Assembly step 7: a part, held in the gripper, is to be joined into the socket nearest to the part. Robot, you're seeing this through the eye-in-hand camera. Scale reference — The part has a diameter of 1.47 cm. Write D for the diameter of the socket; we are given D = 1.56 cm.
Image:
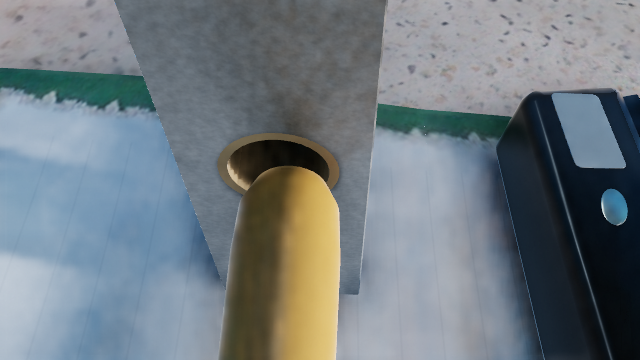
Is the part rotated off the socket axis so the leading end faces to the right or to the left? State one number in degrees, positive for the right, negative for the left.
0

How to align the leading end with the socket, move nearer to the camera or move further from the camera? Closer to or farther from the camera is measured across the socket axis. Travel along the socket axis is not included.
further

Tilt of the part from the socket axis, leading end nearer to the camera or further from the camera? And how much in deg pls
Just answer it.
8° further

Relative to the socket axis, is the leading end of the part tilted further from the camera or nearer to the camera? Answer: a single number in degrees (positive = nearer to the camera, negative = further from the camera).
-8

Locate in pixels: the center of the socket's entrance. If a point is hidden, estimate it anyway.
[278, 171]

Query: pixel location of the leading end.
[291, 186]

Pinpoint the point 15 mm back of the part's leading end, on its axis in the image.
[284, 272]

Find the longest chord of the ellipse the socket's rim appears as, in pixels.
102

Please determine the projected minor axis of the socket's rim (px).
58

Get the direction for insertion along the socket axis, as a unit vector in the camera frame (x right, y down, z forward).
[0.03, -0.83, 0.56]

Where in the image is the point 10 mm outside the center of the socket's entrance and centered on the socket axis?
[273, 228]

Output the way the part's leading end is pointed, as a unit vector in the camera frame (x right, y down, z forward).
[0.03, -0.74, 0.68]

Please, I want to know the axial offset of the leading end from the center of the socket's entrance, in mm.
3.1

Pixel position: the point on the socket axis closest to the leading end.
[277, 188]

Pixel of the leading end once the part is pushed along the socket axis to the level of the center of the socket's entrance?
[292, 169]

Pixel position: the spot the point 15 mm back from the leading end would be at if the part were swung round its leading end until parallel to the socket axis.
[284, 280]
